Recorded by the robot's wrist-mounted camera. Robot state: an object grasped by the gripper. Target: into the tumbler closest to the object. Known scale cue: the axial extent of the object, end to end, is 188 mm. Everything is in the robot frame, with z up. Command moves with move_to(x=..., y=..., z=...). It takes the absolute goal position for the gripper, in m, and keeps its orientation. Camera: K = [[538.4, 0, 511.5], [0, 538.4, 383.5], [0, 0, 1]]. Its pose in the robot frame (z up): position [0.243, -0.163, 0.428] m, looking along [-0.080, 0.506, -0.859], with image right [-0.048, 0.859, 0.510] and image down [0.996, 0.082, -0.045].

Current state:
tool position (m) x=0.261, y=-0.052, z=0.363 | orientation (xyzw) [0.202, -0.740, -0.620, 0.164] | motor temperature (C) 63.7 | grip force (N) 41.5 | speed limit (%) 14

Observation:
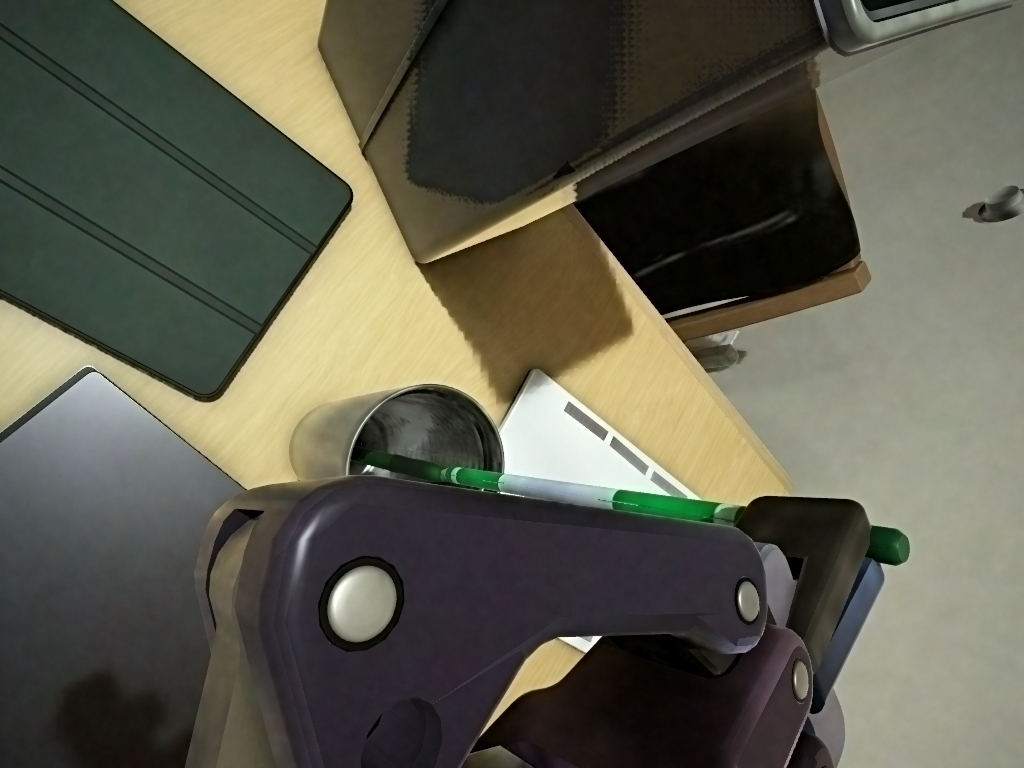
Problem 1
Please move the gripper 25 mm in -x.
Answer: move_to(x=0.236, y=-0.052, z=0.363)
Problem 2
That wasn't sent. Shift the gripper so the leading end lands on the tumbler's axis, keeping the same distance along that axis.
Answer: move_to(x=0.260, y=-0.056, z=0.363)
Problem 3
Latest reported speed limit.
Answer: 14%
